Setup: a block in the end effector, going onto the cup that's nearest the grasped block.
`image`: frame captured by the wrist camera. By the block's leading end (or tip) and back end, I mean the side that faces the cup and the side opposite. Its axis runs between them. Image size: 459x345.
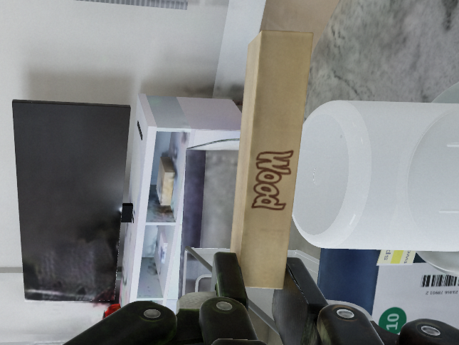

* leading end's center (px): [288, 166]
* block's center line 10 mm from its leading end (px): [256, 164]
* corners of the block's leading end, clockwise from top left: [292, 45], [314, 31], [283, 290], [268, 268]
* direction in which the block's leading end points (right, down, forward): [1.00, 0.05, -0.02]
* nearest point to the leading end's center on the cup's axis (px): [297, 174]
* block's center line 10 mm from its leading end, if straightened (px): [258, 165]
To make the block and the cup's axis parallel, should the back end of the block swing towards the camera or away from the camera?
towards
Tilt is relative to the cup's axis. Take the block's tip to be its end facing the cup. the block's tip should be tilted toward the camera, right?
no
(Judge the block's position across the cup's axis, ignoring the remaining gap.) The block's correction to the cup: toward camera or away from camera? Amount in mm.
Toward camera, 7.0 mm.
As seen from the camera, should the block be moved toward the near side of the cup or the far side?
near
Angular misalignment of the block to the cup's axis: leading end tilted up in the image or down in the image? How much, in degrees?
1° down
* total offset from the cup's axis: 7.4 mm
